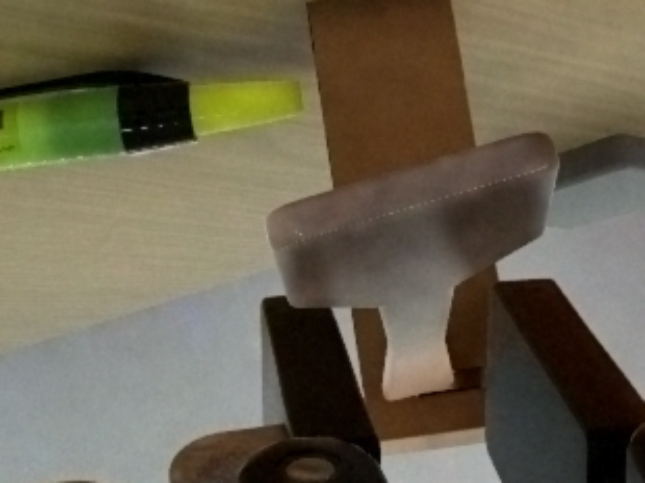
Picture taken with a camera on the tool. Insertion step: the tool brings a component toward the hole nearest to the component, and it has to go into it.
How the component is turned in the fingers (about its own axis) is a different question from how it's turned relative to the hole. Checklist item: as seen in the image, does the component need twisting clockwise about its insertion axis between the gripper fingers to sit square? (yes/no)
Yes
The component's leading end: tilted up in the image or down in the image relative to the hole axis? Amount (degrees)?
0°
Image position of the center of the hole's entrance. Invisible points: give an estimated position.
(449, 381)
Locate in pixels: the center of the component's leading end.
(418, 385)
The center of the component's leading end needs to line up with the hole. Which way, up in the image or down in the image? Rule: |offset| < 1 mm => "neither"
neither
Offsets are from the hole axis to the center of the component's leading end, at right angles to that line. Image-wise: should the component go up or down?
Up
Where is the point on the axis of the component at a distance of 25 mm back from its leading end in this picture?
(417, 368)
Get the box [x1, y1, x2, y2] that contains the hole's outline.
[411, 366, 487, 396]
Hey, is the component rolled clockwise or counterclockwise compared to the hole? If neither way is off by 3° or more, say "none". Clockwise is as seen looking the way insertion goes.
counterclockwise
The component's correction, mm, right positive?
5.1 mm
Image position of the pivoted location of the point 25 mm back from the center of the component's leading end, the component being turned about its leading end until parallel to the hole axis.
(413, 368)
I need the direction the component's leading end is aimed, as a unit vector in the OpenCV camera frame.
[0.15, 0.20, 0.97]
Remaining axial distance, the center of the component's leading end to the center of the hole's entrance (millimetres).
Unclear when looking along the axis: about 0 to 11 mm. A side view would help.
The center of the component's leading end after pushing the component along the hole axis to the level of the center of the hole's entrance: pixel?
(418, 386)
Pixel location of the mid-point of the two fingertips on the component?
(406, 364)
